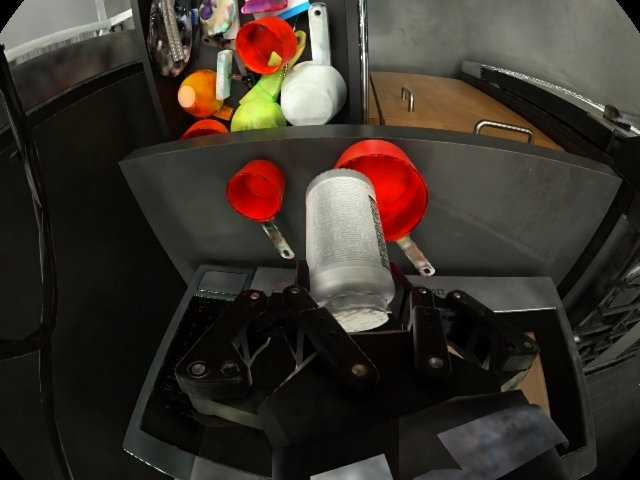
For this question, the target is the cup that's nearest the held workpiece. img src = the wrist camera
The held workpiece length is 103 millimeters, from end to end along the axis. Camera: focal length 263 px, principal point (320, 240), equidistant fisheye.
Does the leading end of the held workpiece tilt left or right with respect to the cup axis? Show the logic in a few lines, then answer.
Leading end at (340, 192)
50 mm back along its center line: (345, 245)
If it were straight, that would be at (334, 236)
The difference has a component of 10.9 px right
At about 1.55 px/mm, that's 10.9 / 1.55 = 7.0 mm
Its back end leans asin(7.0 / 50) = 8° that way, so its leading end points left
Answer: Left

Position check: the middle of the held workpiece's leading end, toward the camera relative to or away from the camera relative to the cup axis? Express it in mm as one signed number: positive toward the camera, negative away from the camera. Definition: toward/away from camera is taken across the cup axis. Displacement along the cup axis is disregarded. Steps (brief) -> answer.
Leading end at (340, 192), cup at (375, 204)
Gap along the axis ≈ 13.4 mm
Pushed straight in, it lands at (341, 183)
Its miss has a component of 19.4 px toward the camera
Scale that way ≈ 0.99 px/mm
Offset = 19.4 / 0.99 = 19.6 mm
Answer: 19.6

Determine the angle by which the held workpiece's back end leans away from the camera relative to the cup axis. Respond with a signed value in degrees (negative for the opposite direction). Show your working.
If it were straight, the held workpiece would be seen about 34° from end-on
It's seen about 44° from end-on
Its back end leans 44 - 34 = 10° away from the camera, so its leading end points toward the camera
Answer: 10

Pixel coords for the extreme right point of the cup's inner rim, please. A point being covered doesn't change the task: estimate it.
(426, 206)

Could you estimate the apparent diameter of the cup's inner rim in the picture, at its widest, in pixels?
101 px

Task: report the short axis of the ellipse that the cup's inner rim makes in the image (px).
85 px

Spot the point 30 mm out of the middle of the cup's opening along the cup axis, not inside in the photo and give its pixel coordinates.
(376, 227)

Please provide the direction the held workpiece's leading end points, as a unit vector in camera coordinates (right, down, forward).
[-0.03, -0.81, 0.59]

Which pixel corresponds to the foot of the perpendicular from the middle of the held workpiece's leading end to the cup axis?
(376, 213)
